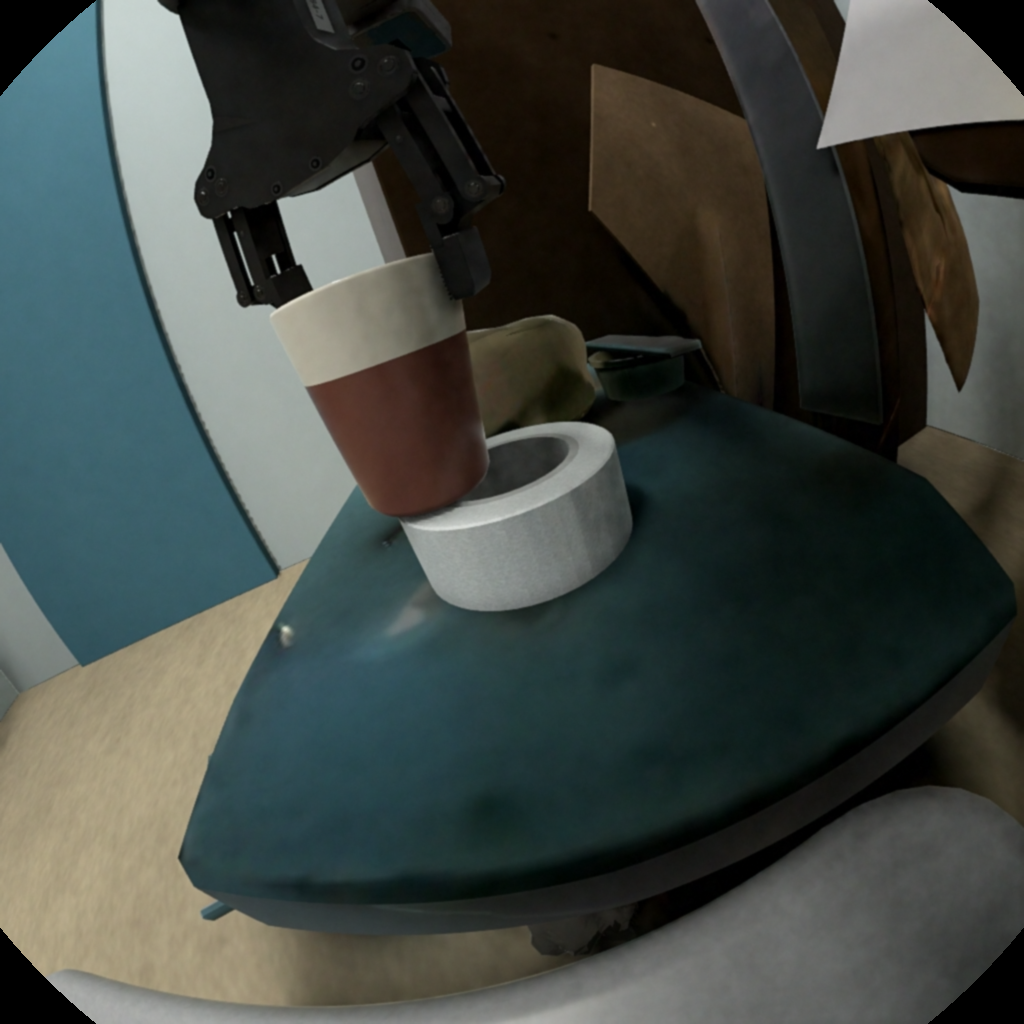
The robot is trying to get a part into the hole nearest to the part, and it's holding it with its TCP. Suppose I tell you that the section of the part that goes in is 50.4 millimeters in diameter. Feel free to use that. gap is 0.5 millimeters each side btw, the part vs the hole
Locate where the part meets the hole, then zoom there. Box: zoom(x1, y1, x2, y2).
zoom(310, 220, 700, 610)
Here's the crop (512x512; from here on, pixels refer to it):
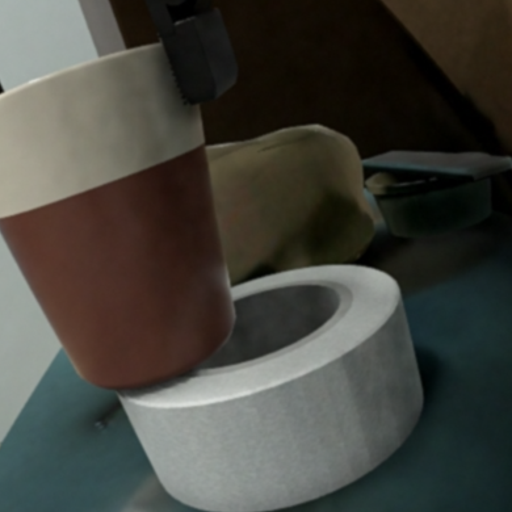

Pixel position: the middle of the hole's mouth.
(251, 322)

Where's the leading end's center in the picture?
(158, 348)

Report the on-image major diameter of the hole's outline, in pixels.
184 px

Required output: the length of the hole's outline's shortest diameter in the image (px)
62 px

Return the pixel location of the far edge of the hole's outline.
(236, 299)

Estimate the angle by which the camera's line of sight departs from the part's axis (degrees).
68 degrees

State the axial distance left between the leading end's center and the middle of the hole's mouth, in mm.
3.5 mm

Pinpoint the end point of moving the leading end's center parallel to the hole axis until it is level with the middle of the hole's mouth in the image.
(163, 359)

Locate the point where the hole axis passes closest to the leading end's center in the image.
(247, 311)

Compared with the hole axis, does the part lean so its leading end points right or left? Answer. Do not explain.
left

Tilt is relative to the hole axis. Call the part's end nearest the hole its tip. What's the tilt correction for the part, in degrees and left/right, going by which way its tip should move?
3° right

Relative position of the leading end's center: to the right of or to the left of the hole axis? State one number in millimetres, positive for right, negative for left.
-26.7

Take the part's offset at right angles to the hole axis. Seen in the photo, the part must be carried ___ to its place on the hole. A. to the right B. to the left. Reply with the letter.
A

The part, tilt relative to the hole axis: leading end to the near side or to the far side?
far side

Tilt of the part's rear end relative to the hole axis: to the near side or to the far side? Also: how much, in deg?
near side, 4 degrees
